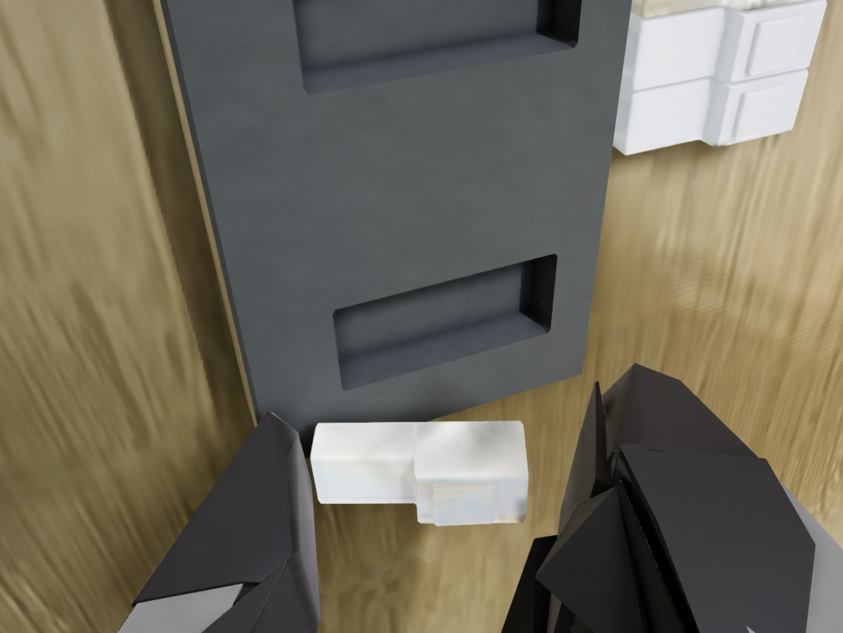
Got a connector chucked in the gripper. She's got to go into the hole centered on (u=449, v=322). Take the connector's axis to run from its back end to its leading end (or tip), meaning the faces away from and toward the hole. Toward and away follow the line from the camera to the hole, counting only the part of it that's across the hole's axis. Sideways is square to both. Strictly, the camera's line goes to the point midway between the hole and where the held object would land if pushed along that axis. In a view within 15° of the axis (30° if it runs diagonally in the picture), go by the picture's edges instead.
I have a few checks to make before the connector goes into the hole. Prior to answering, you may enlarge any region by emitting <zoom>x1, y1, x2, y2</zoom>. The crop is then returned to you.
<zoom>100, 133, 600, 633</zoom>
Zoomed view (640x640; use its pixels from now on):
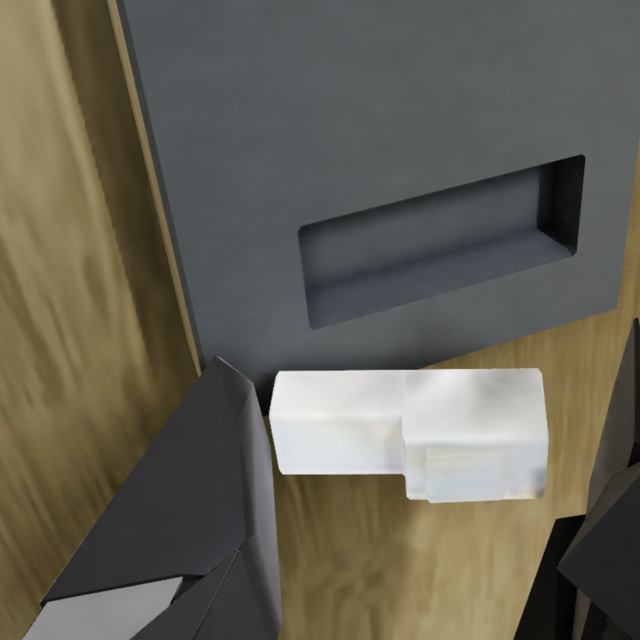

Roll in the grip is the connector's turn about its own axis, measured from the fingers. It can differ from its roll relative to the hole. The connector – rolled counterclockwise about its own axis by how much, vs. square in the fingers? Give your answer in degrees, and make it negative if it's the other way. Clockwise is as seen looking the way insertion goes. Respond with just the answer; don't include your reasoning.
1

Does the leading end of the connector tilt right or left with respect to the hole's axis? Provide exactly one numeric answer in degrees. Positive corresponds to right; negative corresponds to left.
21

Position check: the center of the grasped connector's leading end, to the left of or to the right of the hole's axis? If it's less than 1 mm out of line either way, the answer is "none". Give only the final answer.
Left

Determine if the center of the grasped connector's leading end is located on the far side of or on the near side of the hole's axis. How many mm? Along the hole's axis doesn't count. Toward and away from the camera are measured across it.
8.4 mm to the far side

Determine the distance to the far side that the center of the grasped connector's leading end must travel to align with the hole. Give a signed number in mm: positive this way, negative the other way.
-8.4

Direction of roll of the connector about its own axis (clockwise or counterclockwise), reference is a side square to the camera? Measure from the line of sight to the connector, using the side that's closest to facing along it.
Counterclockwise

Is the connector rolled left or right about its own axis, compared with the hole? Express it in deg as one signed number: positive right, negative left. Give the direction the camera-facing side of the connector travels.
-1

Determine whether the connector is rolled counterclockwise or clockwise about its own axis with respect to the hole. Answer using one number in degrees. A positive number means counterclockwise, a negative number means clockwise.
1

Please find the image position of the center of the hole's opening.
(447, 242)

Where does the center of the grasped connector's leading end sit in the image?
(410, 398)

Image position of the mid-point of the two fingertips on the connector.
(410, 398)

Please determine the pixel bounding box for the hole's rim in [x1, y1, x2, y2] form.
[296, 153, 586, 331]

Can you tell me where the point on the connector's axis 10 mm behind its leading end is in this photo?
(407, 479)

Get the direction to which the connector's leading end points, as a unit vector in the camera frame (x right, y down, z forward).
[0.03, -0.62, 0.79]

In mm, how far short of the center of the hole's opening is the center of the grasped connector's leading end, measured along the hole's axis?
7.8 mm

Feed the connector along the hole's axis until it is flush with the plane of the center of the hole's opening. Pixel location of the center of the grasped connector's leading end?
(383, 347)

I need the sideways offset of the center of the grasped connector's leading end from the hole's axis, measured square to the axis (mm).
14.0
